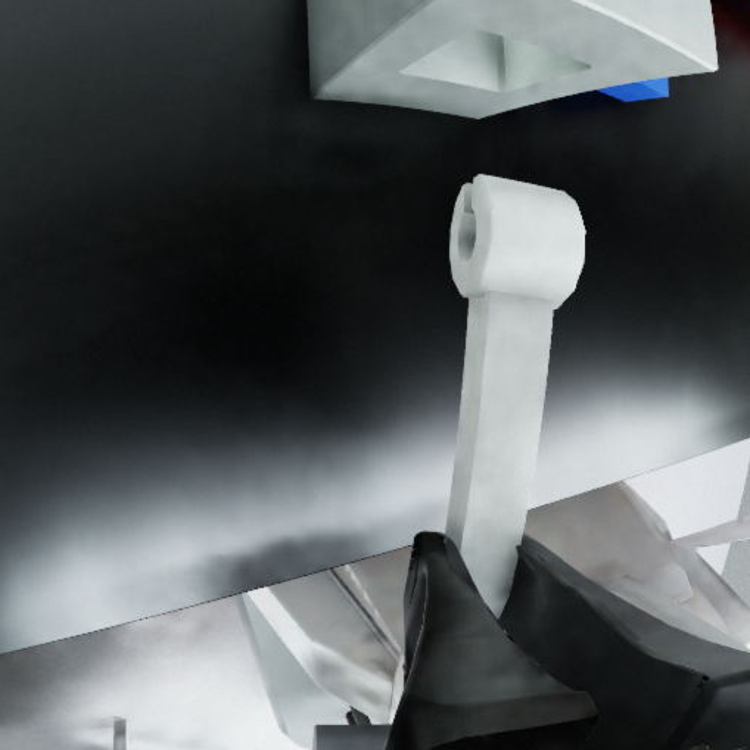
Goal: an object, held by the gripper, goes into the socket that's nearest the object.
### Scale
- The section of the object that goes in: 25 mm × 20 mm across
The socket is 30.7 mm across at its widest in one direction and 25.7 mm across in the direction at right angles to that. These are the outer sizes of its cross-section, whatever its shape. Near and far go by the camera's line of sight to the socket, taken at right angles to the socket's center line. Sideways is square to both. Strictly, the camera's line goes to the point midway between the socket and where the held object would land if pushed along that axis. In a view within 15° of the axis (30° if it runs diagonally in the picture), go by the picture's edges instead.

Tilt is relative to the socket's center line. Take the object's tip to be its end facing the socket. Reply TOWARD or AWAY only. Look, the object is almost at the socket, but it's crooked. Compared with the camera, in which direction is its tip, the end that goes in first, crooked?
AWAY
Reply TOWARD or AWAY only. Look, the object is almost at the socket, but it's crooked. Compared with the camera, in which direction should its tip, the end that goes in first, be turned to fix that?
TOWARD
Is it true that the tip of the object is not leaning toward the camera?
Yes
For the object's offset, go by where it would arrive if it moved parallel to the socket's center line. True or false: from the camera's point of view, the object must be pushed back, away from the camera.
False
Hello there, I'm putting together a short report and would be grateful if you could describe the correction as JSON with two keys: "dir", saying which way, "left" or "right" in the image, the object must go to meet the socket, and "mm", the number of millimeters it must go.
{"dir": "left", "mm": 4.2}
